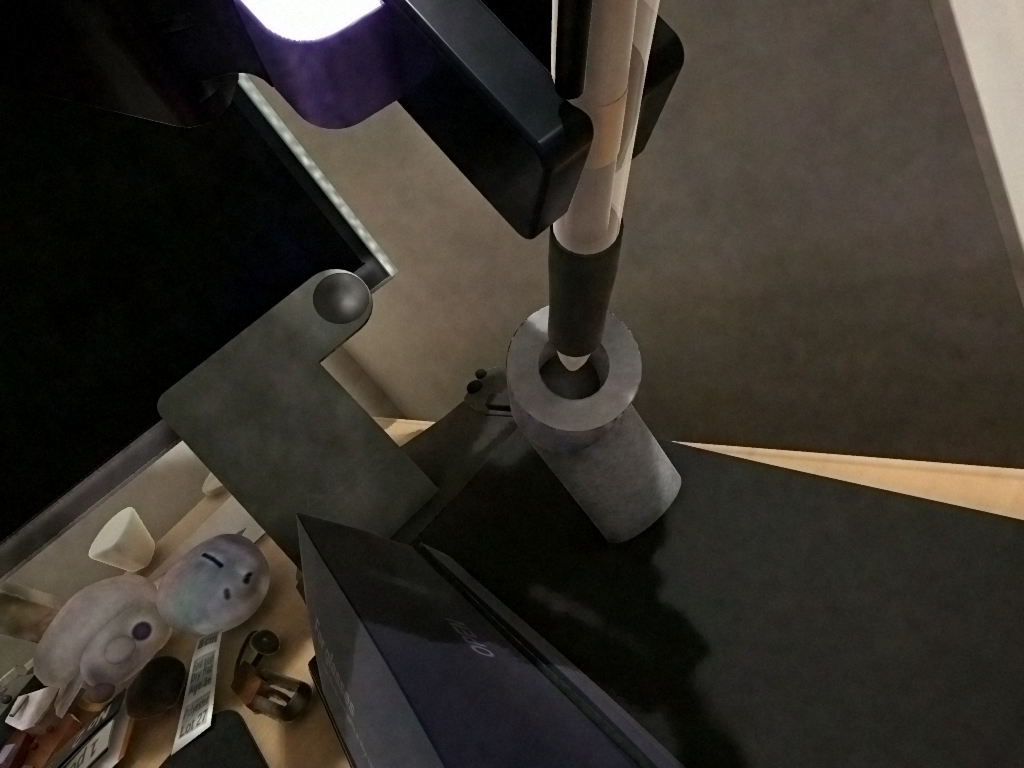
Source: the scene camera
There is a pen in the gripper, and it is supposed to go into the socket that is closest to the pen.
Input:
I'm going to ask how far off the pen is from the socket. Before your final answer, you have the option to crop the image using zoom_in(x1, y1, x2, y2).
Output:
zoom_in(480, 280, 660, 460)
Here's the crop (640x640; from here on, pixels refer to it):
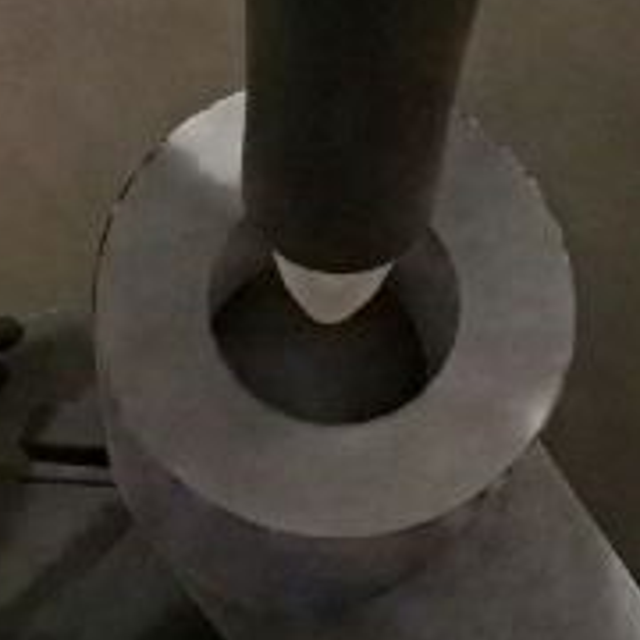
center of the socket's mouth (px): [333, 301]
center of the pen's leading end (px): [329, 297]
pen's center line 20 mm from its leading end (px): [339, 167]
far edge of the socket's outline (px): [368, 185]
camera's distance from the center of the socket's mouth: 14.7 cm
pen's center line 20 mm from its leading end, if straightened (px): [356, 205]
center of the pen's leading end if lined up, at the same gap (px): [336, 292]
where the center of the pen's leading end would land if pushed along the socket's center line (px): [327, 306]

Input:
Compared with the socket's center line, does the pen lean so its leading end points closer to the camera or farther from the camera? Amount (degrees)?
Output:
6 degrees closer

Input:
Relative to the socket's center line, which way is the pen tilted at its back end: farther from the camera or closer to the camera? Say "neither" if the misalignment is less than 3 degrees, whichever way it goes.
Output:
farther

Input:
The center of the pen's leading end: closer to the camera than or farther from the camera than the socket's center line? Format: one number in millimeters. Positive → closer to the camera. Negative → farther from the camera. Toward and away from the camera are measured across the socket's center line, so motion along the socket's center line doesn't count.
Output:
0

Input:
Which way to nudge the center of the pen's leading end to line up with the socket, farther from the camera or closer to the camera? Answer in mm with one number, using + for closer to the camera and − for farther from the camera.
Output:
0

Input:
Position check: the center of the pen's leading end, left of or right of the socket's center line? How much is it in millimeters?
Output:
0 mm

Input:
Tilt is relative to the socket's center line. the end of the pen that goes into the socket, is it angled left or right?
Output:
right

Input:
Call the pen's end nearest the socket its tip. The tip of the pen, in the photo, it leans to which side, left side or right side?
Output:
right
